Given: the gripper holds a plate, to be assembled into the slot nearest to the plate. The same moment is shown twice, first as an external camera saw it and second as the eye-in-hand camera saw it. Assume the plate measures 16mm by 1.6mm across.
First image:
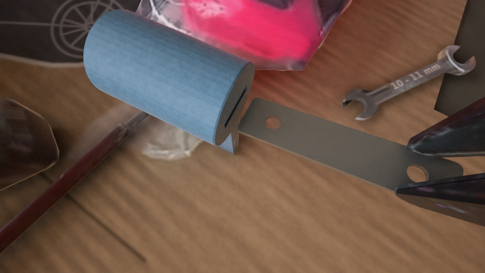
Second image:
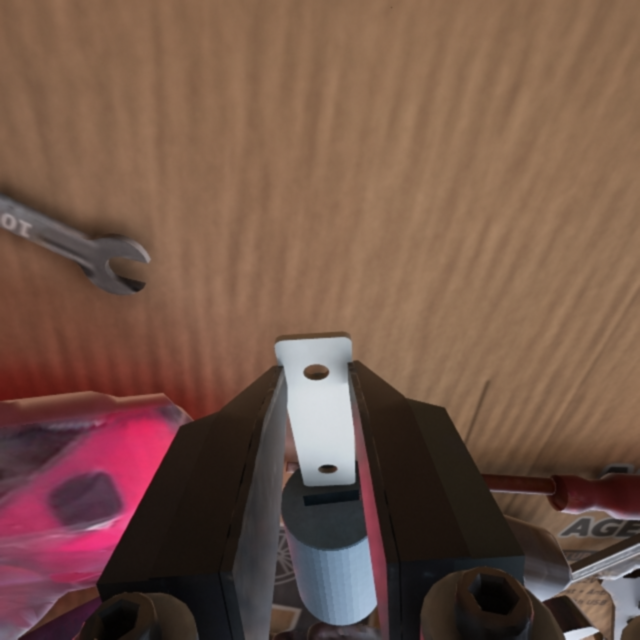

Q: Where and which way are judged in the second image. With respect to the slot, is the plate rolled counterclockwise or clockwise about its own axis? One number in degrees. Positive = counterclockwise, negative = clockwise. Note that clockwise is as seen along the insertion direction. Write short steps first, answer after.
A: Across its leading end, its midline runs from (304, 484) to (354, 481)
Matched to the slot, that would run from (304, 485) to (354, 479)
So it's rolled about 4° clockwise
So: -4
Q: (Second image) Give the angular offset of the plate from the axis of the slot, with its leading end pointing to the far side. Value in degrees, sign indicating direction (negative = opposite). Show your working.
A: Leading end at (329, 482)
50 mm back along its center line: (318, 388)
If it were straight, that would be at (316, 360)
The difference has a component of 25.2 px to the near side
At about 2.76 px/mm, that's 25.2 / 2.76 = 9.1 mm
Its tail end leans asin(9.1 / 50) = 10° that way, so its leading end points to the far side
So: 10
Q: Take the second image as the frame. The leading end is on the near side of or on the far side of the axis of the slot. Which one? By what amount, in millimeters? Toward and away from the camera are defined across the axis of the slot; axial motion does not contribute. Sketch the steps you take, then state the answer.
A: The second image: leading end at (329, 482), slot at (331, 497)
The first image: leading end at (245, 113), slot at (236, 106)
Let g be the gap along the axis, d the offset away from the second image's camera, and s the offset to the right in the second image
s ≈ -0.1 mm
In the second image it looks 4.4 mm out along the axis: 0.55 g + 0.84 d = 4.4
In the first image it looks 4.4 mm out along the axis: 0.98 g + 0.19 d - 0.08 s = 4.4
Solving: g = 4.0 mm, d = 2.6 mm
So: 2.6 mm to the far side
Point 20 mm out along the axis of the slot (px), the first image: (286, 128)
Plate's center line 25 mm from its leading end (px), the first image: (311, 136)
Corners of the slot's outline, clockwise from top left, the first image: (247, 84), (246, 89), (225, 128), (224, 124)
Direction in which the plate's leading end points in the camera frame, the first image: [-0.89, -0.35, 0.29]
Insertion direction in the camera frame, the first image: [-0.90, -0.42, 0.12]
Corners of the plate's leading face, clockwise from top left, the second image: (304, 481), (354, 479), (355, 484), (304, 486)
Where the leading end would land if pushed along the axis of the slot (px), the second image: (330, 490)
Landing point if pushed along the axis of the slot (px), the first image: (236, 109)
